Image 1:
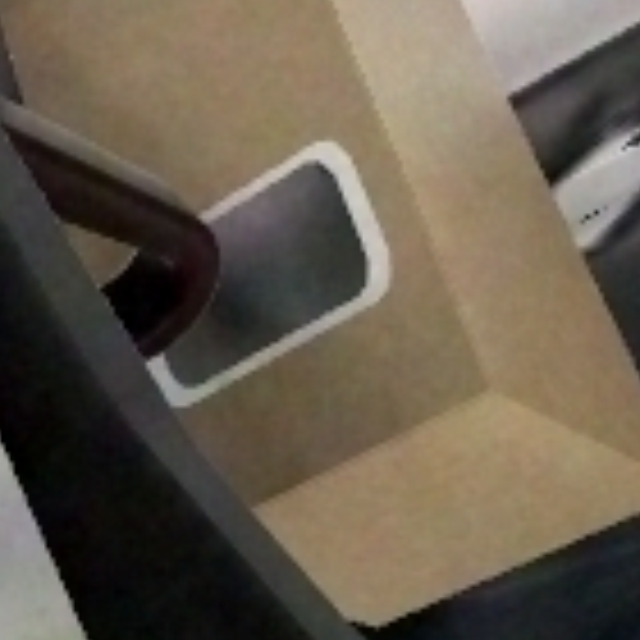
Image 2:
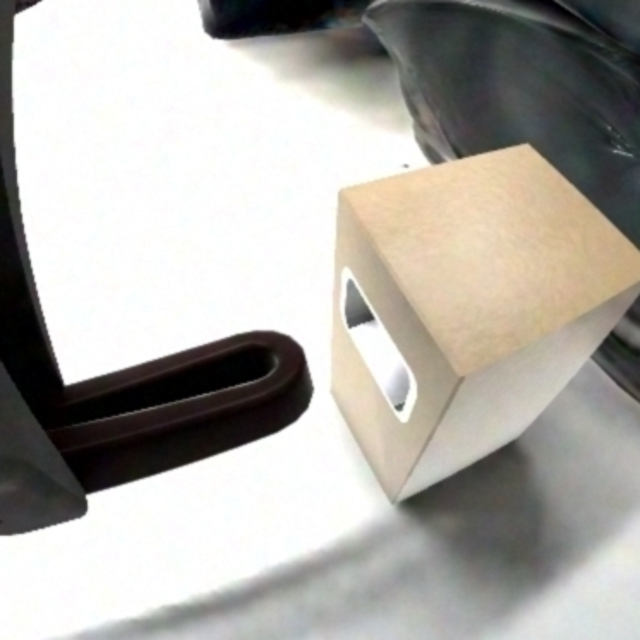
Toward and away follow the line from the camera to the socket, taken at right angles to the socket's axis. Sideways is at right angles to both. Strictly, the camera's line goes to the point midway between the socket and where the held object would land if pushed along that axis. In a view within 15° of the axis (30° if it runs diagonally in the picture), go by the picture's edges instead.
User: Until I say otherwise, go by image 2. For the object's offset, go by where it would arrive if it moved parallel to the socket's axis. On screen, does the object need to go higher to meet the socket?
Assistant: No
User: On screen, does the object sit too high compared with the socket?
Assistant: Yes
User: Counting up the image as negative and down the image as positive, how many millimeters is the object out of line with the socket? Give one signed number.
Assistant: -1.3 mm
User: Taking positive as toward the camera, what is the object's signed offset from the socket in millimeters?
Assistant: +5.9 mm
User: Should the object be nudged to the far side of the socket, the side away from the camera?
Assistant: Yes
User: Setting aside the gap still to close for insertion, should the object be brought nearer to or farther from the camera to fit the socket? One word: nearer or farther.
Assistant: farther
